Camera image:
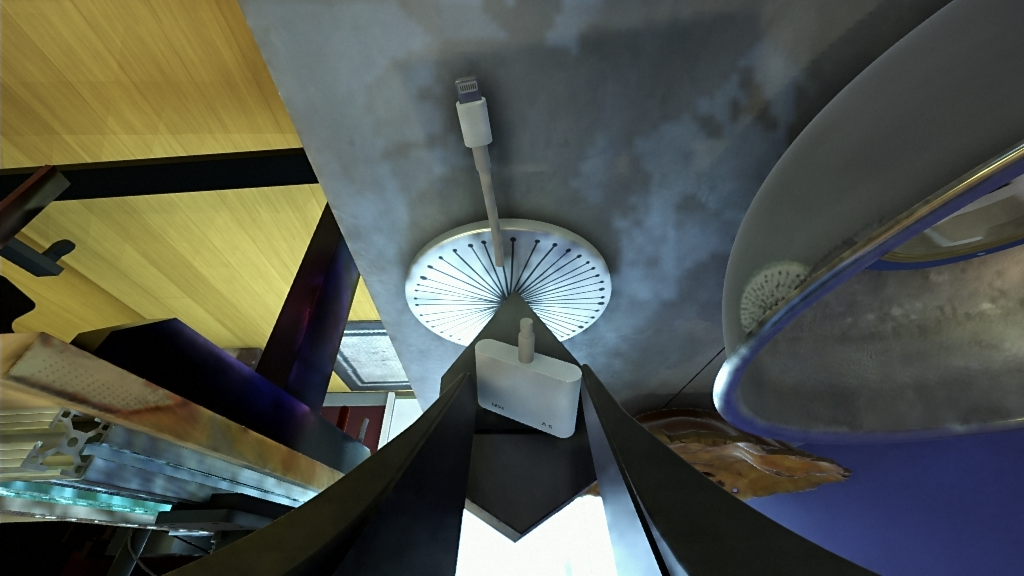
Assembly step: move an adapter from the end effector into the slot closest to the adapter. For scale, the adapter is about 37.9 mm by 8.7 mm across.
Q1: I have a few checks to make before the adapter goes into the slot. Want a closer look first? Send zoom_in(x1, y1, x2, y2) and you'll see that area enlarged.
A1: zoom_in(390, 250, 610, 470)
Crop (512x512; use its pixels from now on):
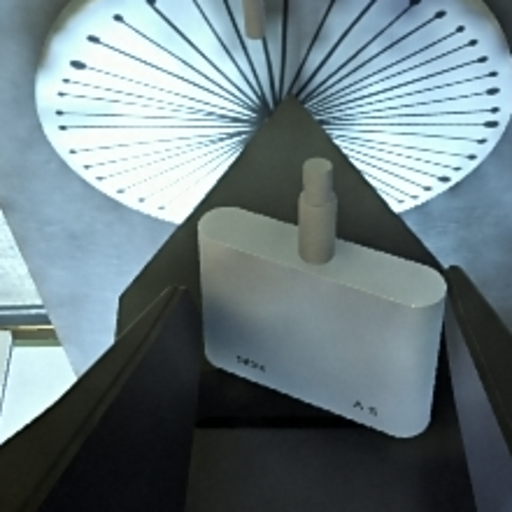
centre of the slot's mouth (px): [298, 398]
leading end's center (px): [312, 380]
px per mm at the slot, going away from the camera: 6.2
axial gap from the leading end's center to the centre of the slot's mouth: 6.7 mm
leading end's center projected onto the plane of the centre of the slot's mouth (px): [310, 394]
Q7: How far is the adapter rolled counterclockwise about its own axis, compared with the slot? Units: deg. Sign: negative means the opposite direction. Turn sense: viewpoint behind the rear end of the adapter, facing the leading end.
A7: -27
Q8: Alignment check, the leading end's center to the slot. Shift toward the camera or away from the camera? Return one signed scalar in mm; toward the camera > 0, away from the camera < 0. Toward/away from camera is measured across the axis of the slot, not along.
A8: 1.0
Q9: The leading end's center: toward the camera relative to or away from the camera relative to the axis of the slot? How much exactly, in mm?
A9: away, 1.0 mm
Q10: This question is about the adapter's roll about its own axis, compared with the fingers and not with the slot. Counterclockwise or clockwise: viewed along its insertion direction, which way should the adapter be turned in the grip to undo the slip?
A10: It should be turned counterclockwise in the grip.
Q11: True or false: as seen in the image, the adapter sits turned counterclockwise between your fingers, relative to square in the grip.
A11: False
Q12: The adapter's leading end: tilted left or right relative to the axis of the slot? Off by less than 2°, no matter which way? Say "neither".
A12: right
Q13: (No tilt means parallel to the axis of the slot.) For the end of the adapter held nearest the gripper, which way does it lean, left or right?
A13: left
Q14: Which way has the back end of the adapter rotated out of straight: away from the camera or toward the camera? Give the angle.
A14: Away from the camera, 22°
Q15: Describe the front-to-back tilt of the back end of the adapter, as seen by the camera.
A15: Leaning away from the camera
